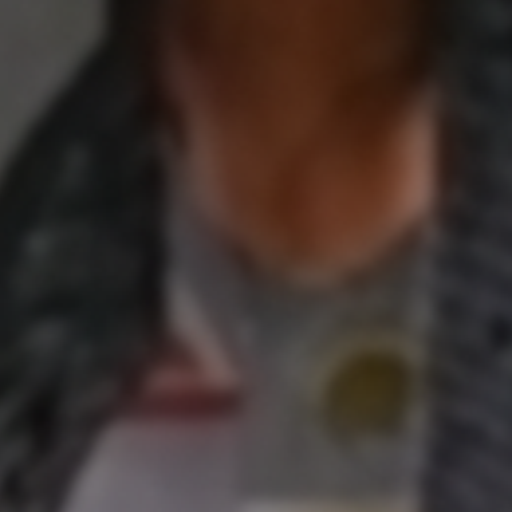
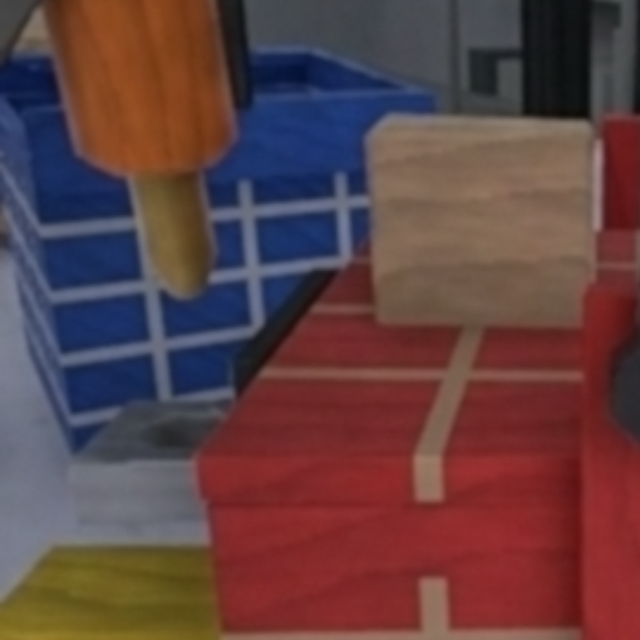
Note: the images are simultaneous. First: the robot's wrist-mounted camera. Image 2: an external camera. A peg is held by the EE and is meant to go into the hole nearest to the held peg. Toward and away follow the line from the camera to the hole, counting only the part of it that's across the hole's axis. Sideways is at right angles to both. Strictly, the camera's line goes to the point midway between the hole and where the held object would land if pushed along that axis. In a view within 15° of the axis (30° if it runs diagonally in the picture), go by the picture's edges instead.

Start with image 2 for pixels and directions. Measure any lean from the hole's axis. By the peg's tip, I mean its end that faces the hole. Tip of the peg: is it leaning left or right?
Right.
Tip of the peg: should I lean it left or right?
Left.
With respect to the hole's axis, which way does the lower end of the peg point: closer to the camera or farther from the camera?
farther
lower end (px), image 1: (318, 261)
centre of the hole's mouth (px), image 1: (361, 371)
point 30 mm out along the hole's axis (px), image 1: (277, 192)
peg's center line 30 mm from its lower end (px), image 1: (310, 51)
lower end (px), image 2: (189, 292)
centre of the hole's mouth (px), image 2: (187, 429)
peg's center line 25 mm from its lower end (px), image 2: (140, 52)
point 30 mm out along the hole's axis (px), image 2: (153, 152)
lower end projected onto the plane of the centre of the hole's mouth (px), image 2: (205, 428)
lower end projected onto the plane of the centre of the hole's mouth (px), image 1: (357, 347)
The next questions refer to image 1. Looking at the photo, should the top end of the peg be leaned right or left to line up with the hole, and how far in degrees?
Left, 8°
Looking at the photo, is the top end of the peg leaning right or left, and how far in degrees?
Right, 8°
